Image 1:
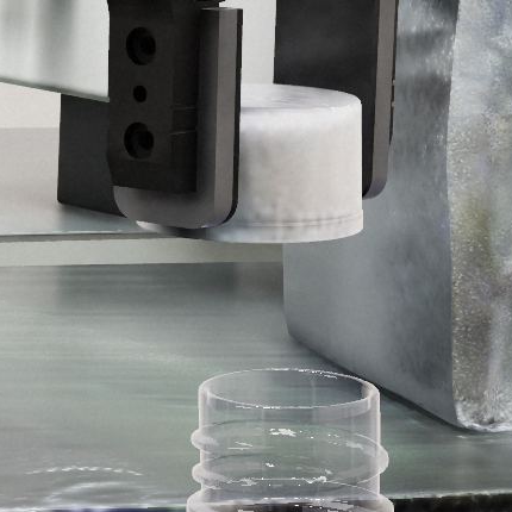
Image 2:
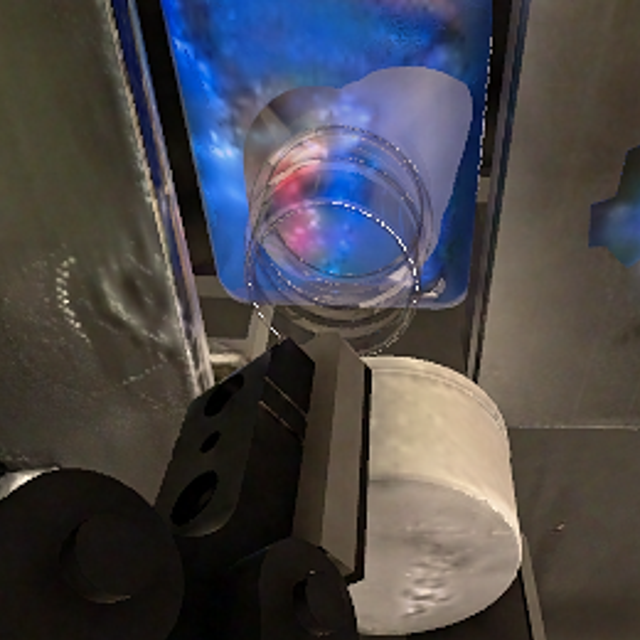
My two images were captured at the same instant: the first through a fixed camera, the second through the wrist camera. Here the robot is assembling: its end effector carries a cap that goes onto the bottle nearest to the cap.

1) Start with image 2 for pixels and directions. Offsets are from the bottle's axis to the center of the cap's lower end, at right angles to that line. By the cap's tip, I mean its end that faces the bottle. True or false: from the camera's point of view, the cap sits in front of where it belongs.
False
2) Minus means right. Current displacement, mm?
-10.2 mm
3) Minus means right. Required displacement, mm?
10.2 mm
